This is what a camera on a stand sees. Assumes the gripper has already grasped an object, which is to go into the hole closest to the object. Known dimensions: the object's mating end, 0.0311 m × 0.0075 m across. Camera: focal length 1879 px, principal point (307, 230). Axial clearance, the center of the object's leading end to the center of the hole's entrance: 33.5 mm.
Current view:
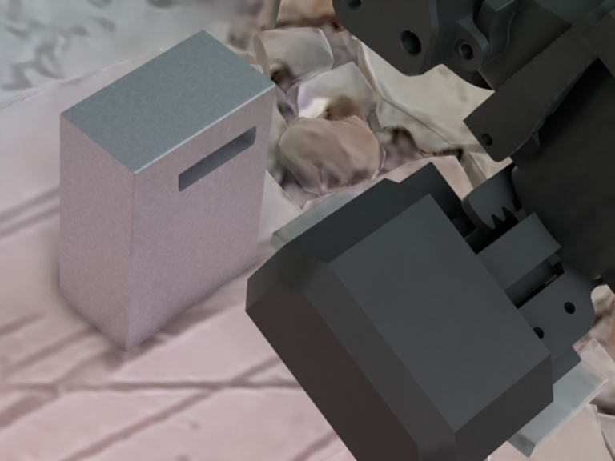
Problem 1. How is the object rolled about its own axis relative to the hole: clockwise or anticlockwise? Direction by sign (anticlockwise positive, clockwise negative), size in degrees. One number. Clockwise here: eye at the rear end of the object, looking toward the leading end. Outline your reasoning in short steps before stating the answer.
Across its leading end, its midline runs from (270, 240) to (342, 192)
Matched to the hole, that would run from (269, 242) to (342, 190)
So it's rolled about 3° clockwise
=> -3

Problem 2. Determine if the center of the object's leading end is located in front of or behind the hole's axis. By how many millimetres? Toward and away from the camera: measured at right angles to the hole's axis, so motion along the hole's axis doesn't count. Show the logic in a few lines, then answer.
Leading end at (306, 215), hole at (217, 158)
Gap along the axis ≈ 33.5 mm
Pushed straight in, it lands at (225, 152)
Its miss has a component of 2.5 px away from the viewer
Scale that way ≈ 1.61 px/mm
Offset = 2.5 / 1.61 = 1.6 mm
=> 1.6 mm behind

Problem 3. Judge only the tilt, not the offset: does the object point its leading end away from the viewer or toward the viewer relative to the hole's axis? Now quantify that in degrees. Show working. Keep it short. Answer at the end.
If it were straight, the object would be seen about 65° from end-on
It's seen about 66° from end-on
Its rear end leans 66 - 65 = 1° away from the viewer, so its leading end points toward the viewer
=> 1° toward

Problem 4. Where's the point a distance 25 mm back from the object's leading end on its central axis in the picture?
(371, 265)

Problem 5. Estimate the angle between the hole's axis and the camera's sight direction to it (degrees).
62

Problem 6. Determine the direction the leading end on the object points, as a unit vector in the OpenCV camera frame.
[-0.72, -0.56, 0.40]

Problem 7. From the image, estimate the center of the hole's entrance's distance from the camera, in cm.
55.2 cm

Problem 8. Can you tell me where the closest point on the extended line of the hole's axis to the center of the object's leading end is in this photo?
(298, 222)
